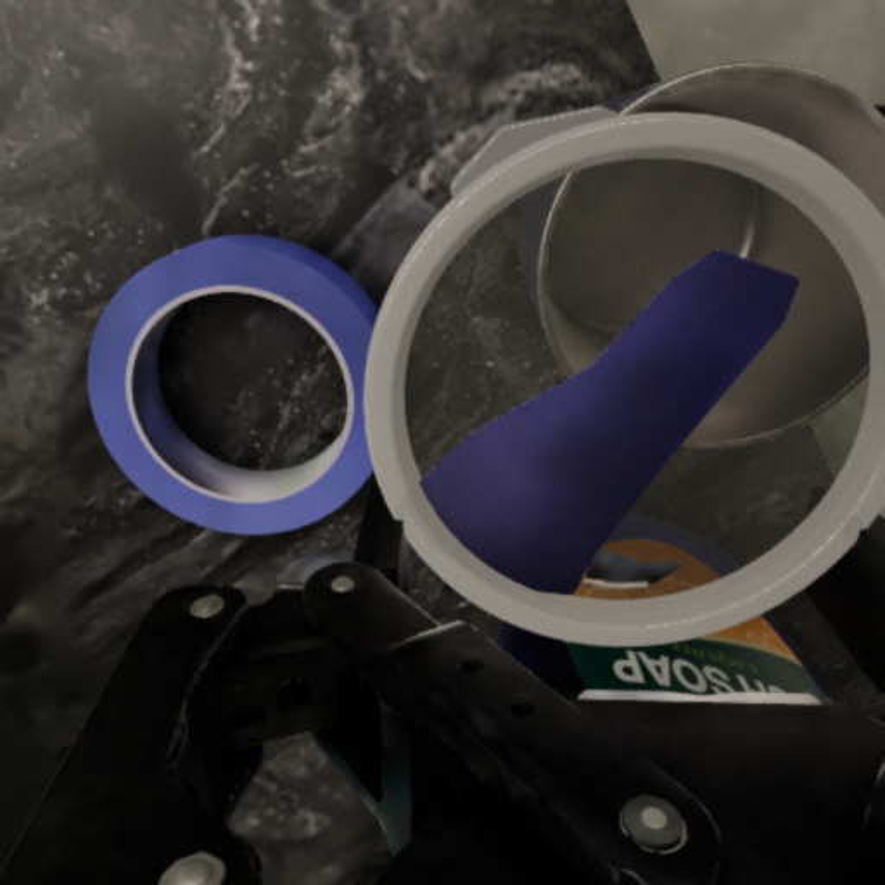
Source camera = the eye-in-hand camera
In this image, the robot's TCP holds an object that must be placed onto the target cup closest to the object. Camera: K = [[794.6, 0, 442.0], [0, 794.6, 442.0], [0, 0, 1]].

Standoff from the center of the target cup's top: 54.2 mm
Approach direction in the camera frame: [0.03, -0.36, 0.93]
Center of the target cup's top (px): (728, 272)
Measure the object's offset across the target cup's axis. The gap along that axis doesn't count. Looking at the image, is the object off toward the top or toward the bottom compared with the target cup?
It's off toward the bottom of the image.
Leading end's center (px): (621, 409)
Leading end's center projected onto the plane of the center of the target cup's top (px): (580, 335)
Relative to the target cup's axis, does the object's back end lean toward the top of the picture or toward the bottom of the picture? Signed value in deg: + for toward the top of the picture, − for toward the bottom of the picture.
0
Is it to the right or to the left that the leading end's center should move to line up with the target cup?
Right
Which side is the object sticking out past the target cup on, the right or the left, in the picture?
left
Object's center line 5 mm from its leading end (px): (627, 418)
